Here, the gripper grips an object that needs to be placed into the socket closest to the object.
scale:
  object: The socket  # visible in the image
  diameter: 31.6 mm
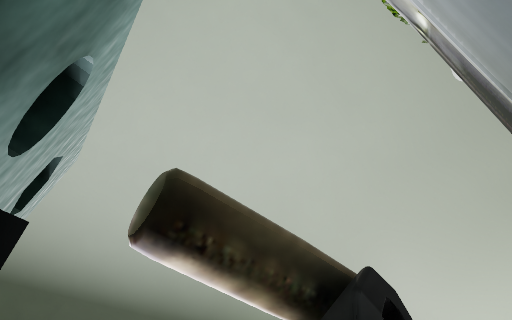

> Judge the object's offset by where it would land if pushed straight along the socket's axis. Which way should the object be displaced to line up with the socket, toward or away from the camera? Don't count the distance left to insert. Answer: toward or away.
toward
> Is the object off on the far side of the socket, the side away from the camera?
Yes
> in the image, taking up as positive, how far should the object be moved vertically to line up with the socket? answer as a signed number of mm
+7.6 mm
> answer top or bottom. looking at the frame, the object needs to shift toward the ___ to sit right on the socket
top
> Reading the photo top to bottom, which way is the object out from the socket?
Toward the bottom
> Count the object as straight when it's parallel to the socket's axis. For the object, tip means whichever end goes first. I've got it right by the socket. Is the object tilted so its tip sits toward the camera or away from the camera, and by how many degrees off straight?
Tip toward the camera, 5.9°
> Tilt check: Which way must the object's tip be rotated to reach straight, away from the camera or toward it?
The tip must be rotated 5.9° away from the camera.
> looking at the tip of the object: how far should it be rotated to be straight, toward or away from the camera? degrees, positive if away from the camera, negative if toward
+5.9°
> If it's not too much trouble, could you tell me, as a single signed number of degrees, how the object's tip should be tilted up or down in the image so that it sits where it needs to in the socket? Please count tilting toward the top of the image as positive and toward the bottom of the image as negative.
+4.8°
